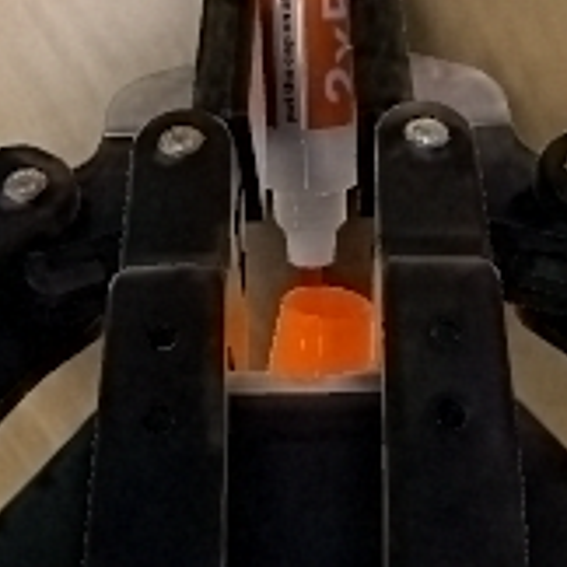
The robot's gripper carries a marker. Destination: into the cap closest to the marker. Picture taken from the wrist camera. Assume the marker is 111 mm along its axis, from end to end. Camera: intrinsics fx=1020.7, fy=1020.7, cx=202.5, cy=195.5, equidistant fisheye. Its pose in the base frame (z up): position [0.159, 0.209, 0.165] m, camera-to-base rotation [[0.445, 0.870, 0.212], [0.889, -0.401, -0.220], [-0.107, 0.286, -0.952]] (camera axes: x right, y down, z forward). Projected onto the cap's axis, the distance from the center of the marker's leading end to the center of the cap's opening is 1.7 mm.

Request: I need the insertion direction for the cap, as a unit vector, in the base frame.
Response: [0.87, -0.50, 0.00]

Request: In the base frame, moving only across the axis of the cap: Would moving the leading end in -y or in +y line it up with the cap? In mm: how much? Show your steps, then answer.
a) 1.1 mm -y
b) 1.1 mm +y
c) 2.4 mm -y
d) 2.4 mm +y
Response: Move right ≈ 2.8 mm, along [0.50, 0.87, 0.04]
Move away from the camera ≈ 0.0 mm, along [0.02, 0.04, -1.00]
y: 2.8 × 0.87 + 0.0 × 0.04 = 2.4 mm
Answer: d

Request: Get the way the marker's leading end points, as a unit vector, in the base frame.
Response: [0.92, -0.40, -0.01]

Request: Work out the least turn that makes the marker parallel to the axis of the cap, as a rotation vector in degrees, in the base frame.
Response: [0, 0, -6]

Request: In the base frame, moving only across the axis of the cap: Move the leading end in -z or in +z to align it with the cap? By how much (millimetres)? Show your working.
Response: Move right ≈ 2.8 mm, along [0.50, 0.87, 0.04]
Move away from the camera ≈ 0.0 mm, along [0.02, 0.04, -1.00]
z: 2.8 × 0.04 + 0.0 × -1.0 = 0.1 mm
Answer: 0.1 mm +z

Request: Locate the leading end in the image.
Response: x=311, y=291

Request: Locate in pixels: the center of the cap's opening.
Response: x=327, y=302

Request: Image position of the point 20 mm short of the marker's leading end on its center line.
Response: x=309, y=174

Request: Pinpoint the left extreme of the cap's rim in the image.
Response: x=289, y=298

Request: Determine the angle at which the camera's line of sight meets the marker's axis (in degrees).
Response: 68

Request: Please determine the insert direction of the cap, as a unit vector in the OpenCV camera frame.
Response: [-0.06, 0.95, 0.29]

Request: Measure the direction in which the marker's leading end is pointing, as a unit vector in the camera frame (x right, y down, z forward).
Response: [0.05, 0.96, 0.29]

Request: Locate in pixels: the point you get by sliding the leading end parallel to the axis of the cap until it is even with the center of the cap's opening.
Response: x=310, y=300
